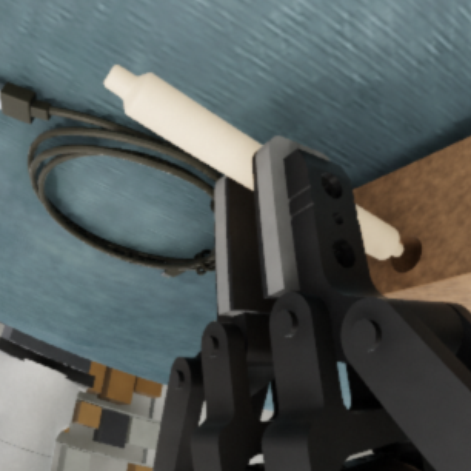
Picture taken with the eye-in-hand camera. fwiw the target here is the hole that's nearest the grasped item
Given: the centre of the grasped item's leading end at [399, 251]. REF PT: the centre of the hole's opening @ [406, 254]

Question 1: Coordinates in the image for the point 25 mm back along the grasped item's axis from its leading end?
[344, 219]
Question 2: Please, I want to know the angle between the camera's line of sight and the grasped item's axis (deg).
46
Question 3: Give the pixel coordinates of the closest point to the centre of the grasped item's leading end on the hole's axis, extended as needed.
[402, 252]
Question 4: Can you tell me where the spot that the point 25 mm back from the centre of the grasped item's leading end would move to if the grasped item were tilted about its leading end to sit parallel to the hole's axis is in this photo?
[343, 220]
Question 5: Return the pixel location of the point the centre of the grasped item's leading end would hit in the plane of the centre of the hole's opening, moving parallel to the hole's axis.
[402, 253]
